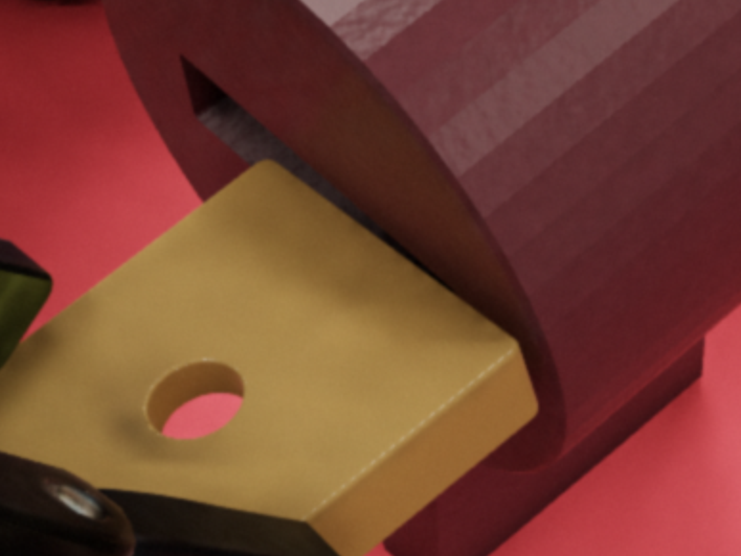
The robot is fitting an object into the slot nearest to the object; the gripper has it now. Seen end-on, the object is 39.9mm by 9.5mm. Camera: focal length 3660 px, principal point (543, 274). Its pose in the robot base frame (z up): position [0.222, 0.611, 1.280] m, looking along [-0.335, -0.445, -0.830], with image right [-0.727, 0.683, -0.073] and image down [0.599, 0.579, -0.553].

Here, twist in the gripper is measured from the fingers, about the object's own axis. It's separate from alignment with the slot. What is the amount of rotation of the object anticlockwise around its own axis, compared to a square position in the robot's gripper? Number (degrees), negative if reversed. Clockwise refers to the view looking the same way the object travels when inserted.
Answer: 10
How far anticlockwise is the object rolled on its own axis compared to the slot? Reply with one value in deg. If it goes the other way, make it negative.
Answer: 12
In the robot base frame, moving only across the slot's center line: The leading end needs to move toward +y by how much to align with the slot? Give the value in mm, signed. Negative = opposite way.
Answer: -14.4
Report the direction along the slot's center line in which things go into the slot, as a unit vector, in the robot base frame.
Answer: [-1.00, 0.00, 0.00]
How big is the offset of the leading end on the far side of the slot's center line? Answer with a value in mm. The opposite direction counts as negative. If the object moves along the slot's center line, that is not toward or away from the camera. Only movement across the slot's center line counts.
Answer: -10.0
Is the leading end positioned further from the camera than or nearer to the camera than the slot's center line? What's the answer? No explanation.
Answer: nearer
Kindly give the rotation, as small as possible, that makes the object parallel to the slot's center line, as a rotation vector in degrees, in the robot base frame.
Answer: [0, 0, 1]
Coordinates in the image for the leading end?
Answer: (402, 278)
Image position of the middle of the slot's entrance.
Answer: (320, 201)
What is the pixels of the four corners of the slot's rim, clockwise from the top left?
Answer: (178, 51), (456, 292), (467, 355), (195, 117)
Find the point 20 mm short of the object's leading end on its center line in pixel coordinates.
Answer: (244, 402)
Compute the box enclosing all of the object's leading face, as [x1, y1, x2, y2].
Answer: [266, 152, 546, 410]
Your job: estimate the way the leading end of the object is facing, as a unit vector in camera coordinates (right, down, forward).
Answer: [0.74, -0.59, 0.33]
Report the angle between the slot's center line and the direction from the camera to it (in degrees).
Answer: 72
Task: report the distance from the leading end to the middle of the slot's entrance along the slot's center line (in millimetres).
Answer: 1.6
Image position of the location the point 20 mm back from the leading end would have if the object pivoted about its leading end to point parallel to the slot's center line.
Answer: (246, 405)
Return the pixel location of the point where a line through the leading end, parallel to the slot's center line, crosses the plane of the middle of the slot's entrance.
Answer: (414, 268)
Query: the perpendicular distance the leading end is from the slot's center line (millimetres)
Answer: 14.7
